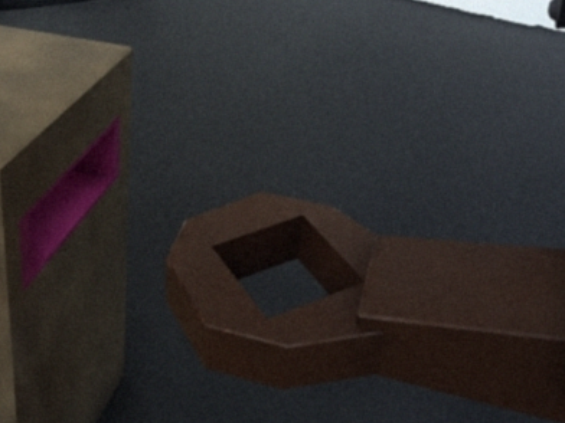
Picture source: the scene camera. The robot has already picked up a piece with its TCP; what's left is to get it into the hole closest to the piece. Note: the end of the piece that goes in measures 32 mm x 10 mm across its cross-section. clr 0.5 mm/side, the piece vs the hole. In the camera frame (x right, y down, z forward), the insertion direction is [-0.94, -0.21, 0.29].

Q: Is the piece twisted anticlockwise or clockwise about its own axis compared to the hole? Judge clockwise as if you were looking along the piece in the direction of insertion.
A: anticlockwise
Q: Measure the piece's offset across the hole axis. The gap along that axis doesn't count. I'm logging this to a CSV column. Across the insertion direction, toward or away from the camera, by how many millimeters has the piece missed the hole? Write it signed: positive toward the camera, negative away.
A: -5.1
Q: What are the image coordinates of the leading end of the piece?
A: [175, 260]
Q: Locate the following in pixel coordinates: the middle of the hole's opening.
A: [75, 195]
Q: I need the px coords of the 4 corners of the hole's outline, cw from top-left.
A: [114, 124], [113, 178], [31, 277], [28, 216]
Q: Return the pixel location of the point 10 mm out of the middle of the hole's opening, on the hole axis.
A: [132, 207]
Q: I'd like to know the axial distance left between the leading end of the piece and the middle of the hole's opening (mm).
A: 17.8 mm
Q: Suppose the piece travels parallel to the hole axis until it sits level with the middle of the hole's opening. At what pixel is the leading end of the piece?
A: [77, 236]
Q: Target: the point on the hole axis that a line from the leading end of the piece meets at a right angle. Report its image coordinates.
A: [178, 218]
